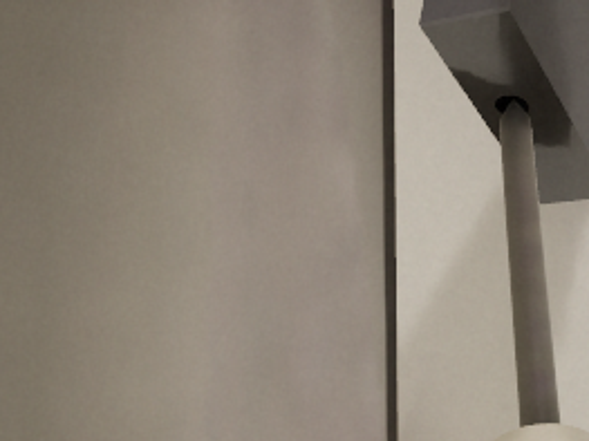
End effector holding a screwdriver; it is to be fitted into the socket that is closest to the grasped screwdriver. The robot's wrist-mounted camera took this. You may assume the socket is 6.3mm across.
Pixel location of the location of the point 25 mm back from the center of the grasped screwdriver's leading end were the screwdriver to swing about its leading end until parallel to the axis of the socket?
(494,220)
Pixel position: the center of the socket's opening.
(512,106)
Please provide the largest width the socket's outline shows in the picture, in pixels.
34
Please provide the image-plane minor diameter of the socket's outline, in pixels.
21
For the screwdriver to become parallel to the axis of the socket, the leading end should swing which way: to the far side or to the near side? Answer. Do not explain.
Near side
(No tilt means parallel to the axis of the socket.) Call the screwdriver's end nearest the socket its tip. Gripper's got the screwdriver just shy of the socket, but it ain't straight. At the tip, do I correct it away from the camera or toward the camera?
Toward
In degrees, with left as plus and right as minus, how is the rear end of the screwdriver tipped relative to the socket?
-8°
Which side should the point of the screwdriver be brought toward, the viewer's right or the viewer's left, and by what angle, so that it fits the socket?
The viewer's right, 8°
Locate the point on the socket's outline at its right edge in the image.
(529,109)
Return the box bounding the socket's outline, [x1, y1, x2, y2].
[494, 95, 529, 116]
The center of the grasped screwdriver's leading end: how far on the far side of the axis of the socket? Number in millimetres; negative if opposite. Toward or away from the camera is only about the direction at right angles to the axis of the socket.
-3
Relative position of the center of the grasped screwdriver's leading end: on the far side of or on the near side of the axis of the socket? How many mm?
3 mm to the near side
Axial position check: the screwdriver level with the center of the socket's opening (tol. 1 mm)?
Yes
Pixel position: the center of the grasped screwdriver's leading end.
(513,98)
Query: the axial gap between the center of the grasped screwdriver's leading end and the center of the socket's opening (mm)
1
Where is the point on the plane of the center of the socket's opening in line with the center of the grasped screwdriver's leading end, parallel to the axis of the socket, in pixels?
(513,95)
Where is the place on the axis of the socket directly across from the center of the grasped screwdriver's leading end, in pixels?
(511,109)
